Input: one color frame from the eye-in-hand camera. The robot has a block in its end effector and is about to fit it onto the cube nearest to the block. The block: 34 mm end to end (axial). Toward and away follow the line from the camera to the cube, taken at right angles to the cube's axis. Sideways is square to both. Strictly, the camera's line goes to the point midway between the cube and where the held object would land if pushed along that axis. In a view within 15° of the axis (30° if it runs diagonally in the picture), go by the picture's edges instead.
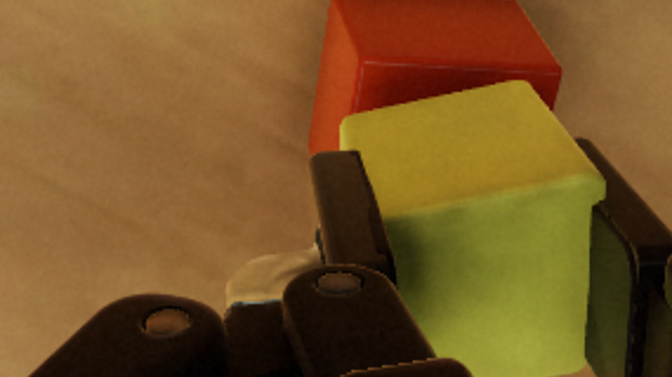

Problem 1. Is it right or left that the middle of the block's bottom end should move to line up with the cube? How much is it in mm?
Right, 3.6 mm

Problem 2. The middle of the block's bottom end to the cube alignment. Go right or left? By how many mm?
Right, 3.6 mm

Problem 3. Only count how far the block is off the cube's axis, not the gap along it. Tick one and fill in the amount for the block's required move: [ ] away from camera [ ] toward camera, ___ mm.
Away from camera, 2.8 mm

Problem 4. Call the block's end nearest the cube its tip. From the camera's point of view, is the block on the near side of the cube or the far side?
The near side.

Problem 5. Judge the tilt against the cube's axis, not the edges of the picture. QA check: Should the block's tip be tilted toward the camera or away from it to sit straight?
The tip should be tilted 7.2° toward the camera.

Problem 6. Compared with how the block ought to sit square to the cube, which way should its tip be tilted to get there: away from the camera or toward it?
Toward it
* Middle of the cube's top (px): [445, 154]
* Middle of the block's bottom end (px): [432, 181]
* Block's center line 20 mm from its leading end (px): [460, 244]
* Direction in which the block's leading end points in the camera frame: [0.00, -0.35, 0.94]
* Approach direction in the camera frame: [-0.05, -0.46, 0.89]
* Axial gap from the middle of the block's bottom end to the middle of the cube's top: 9.6 mm
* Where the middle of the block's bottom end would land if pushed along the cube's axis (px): [418, 149]
